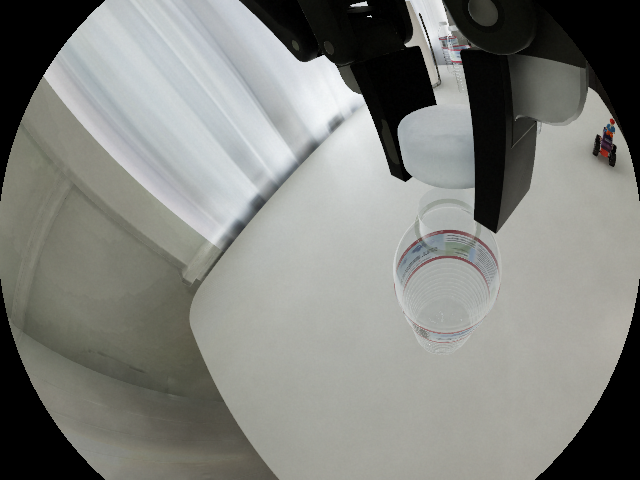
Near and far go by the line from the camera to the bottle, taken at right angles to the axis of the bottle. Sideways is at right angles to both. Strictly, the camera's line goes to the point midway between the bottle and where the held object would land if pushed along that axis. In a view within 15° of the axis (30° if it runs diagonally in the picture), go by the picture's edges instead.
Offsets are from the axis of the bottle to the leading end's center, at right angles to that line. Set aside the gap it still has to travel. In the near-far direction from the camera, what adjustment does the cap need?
Move it farther from the camera.
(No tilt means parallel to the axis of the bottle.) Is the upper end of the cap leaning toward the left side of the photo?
No
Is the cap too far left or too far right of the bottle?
right
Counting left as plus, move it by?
3 mm
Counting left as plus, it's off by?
-3 mm
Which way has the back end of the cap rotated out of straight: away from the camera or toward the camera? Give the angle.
Away from the camera, 6°
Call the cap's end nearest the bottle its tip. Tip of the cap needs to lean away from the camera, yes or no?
Yes
